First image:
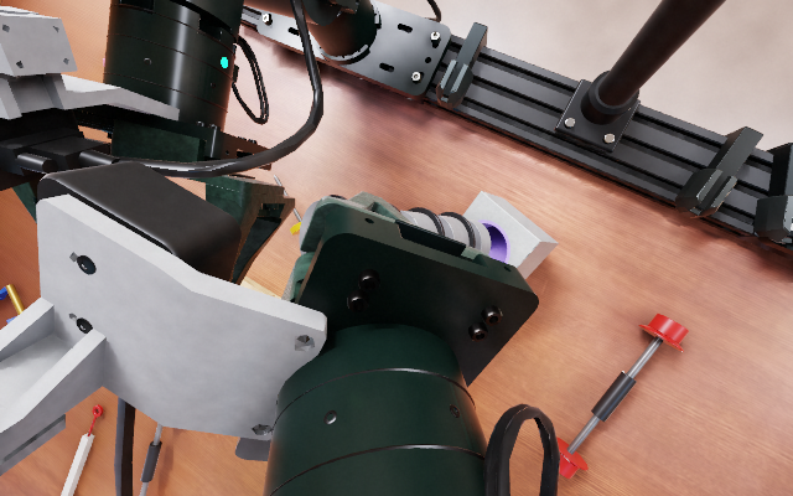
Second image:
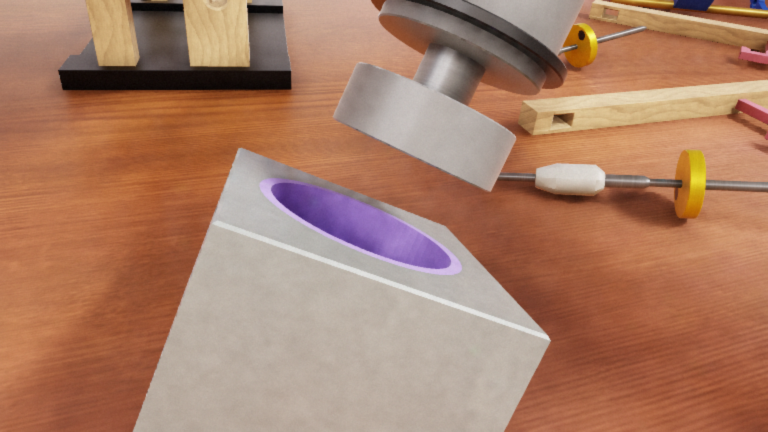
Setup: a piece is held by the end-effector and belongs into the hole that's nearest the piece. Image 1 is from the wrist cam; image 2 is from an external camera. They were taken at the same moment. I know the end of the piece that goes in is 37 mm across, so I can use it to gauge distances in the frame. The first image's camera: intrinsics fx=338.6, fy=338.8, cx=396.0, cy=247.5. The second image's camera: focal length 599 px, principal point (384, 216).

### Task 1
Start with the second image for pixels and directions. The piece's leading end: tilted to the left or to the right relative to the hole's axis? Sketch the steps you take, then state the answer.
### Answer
Leading end at (410, 155)
30 mm back along its center line: (473, 24)
If it were straight, that would be at (469, 20)
The difference has a component of 4.5 px to the right
At about 4.85 px/mm, that's 4.5 / 4.85 = 0.9 mm
Its back end leans asin(0.9 / 30) = 2° that way, so its leading end points to the left
Answer: Left

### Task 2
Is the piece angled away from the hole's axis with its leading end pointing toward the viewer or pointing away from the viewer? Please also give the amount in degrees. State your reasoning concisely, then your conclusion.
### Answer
Leading end at (410, 155)
30 mm back along its center line: (473, 24)
If it were straight, that would be at (469, 20)
The difference has a component of 1.7 px away from the viewer
At about 0.79 px/mm, that's 1.7 / 0.79 = 2.2 mm
Its back end leans asin(2.2 / 30) = 4° that way, so its leading end points toward the viewer
Answer: 4° toward
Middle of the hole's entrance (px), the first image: (481, 249)
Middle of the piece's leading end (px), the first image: (469, 244)
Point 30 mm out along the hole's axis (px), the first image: (461, 248)
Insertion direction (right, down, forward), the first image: [0.66, 0.03, 0.75]
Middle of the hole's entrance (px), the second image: (362, 223)
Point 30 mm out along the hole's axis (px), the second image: (417, 96)
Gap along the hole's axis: 18.1 mm
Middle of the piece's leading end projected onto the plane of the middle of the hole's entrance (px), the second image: (377, 231)
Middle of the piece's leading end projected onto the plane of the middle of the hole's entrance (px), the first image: (480, 244)

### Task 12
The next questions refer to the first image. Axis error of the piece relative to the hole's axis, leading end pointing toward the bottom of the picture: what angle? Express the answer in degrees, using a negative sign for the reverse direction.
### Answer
-1
